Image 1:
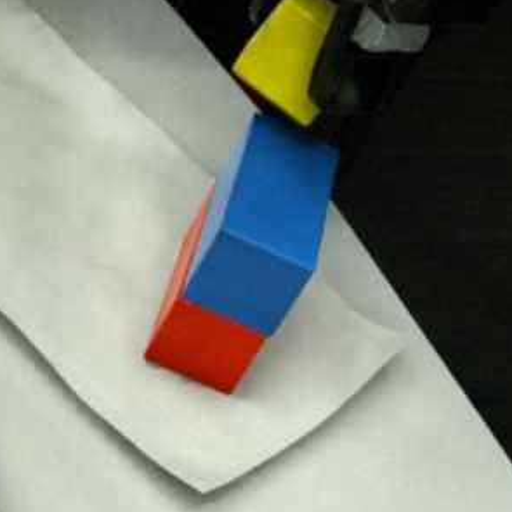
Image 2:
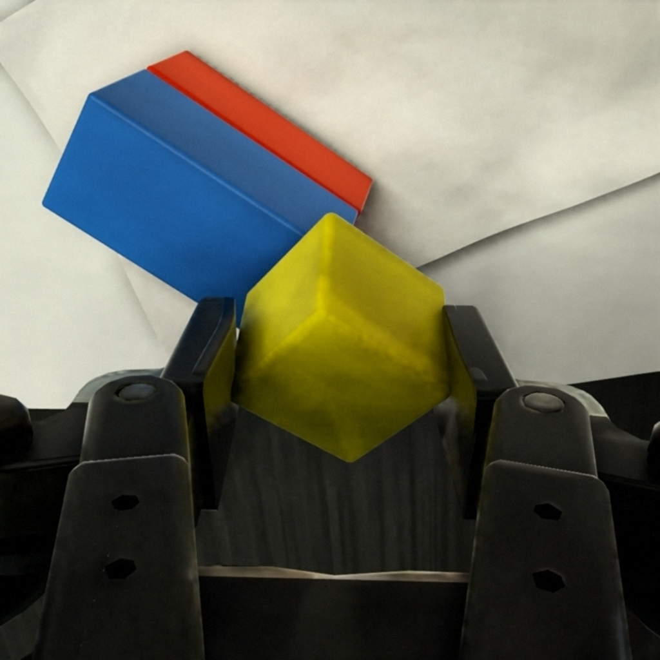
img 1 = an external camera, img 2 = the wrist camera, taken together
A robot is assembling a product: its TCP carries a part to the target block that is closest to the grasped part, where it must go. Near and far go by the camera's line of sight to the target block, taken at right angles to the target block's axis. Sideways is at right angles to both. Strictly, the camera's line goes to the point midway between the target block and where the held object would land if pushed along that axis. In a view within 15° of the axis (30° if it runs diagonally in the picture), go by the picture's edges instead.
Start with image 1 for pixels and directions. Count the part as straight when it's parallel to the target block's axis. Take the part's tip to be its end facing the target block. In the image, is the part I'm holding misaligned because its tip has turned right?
No

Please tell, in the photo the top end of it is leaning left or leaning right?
right

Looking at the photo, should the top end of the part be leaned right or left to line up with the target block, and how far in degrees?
Left, 8.6°

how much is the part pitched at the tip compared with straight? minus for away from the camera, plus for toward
+14.9°

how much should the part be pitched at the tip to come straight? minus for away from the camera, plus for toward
-14.9°

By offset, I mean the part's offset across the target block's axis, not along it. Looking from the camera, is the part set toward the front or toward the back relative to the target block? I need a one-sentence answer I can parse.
It is set toward the back.

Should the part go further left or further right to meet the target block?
right

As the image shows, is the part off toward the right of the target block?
No
